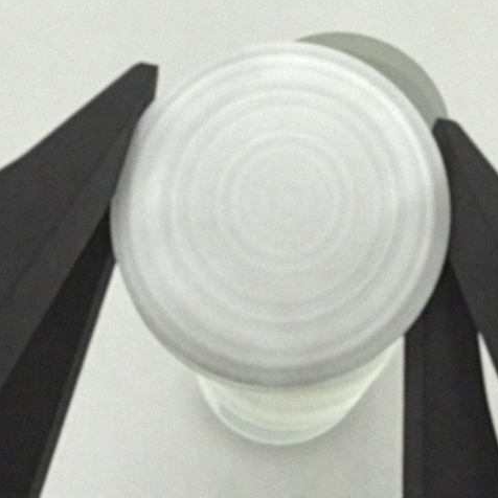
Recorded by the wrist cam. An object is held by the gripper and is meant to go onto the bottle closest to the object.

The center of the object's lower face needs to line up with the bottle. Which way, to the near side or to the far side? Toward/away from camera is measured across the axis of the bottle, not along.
Far side
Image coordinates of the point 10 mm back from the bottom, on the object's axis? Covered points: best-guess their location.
(284, 202)
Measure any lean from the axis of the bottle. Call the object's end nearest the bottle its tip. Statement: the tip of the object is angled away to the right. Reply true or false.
false
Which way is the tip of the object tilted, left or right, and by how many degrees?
Left, 3.0 degrees
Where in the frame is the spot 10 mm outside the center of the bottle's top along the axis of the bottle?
(352, 98)
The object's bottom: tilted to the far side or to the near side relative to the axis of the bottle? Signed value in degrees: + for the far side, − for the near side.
8.2
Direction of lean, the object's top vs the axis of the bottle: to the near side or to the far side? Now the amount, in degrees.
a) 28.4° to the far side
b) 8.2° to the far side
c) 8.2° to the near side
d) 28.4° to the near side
c
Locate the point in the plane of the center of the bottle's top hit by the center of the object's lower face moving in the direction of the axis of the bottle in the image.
(273, 249)
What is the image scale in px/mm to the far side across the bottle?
5.9
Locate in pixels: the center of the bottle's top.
(344, 126)
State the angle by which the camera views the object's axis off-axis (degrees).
9.9
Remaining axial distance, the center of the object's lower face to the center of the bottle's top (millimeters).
14.6 mm
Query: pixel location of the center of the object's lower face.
(278, 217)
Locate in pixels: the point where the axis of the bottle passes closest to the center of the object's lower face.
(356, 85)
